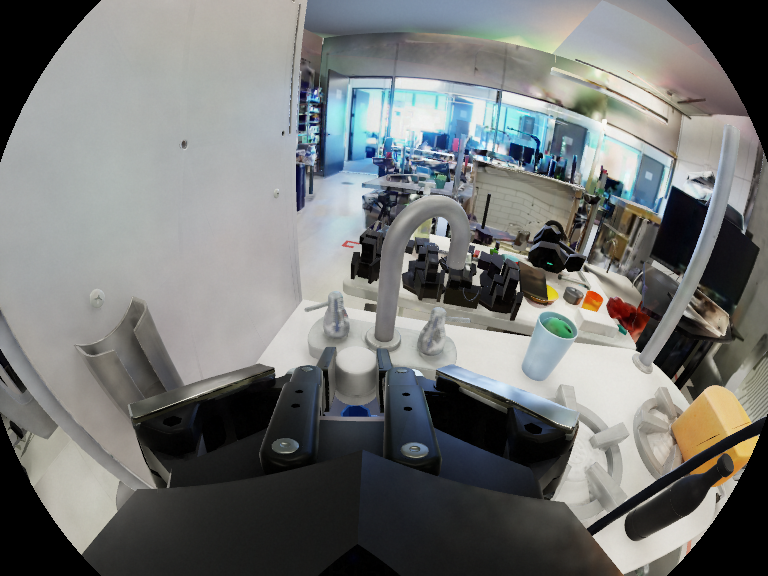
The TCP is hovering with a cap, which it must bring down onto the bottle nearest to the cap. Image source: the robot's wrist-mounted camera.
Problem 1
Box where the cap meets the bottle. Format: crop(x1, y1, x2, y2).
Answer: crop(300, 370, 400, 470)
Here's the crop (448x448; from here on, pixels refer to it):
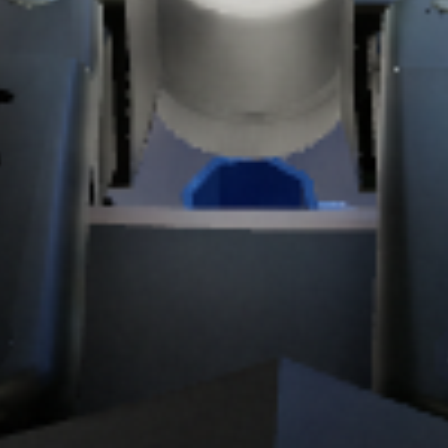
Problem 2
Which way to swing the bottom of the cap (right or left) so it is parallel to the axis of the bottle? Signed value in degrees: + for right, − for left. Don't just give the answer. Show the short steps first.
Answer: Bottom at (249, 82)
10 mm back along its center line: (250, 28)
If it were straight, that would be at (250, 31)
The difference has a component of 0.1 px left
At about 8.34 px/mm, that's 0.1 / 8.34 = 0.0 mm
Its top leans asin(0.0 / 10) = 0° that way
So: 0
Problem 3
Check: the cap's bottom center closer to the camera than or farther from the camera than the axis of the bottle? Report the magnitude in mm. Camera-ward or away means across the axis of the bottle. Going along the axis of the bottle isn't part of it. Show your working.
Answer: Bottom at (249, 82), bottle at (250, 205)
Gap along the axis ≈ 28.5 mm
Pushed straight on, it lands at (248, 201)
Its miss has a component of 3.8 px farther from the camera
Scale that way ≈ 5.77 px/mm
Offset = 3.8 / 5.77 = 0.7 mm
So: 0.7 mm farther
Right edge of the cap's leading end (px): (350, 83)
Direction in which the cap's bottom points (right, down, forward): [-0.08, 0.88, 0.47]
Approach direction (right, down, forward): [-0.08, 0.85, 0.52]
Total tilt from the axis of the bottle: 3°
